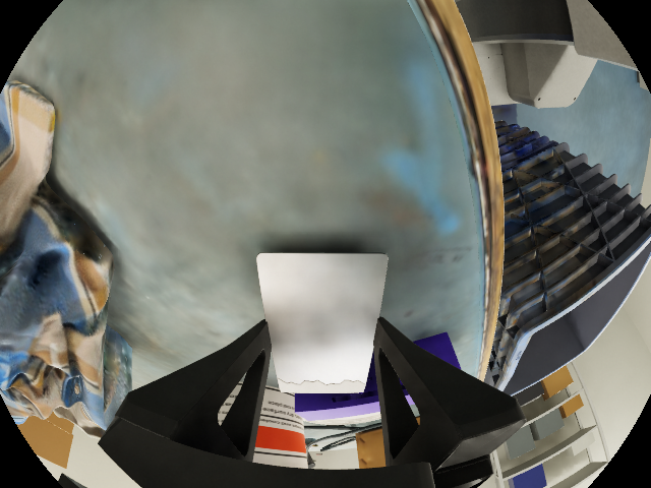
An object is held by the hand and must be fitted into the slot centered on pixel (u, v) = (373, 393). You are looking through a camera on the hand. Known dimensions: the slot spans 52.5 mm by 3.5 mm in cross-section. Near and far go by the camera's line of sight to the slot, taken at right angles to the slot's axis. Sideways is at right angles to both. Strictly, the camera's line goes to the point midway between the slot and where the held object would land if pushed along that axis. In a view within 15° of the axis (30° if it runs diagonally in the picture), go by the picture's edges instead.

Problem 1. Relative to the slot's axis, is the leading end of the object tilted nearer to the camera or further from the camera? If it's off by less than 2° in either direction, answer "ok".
Nearer

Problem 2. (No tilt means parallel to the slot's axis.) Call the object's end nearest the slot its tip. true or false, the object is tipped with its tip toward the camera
true

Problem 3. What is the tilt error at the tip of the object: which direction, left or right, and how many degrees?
Left, 18°

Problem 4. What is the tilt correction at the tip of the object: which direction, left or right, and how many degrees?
Right, 18°

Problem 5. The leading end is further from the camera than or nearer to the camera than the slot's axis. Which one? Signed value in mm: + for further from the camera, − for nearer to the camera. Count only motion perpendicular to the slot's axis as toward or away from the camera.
13.6

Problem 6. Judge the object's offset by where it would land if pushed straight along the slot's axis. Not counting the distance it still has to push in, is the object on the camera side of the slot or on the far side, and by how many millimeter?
On the far side, 13.6 mm.
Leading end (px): [322, 392]
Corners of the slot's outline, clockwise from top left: [331, 397], [414, 381], [415, 386], [331, 402]
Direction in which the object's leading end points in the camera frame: [-0.01, 0.92, 0.40]
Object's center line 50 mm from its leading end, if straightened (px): [294, 360]
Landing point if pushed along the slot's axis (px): [325, 396]
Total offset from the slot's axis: 29.9 mm
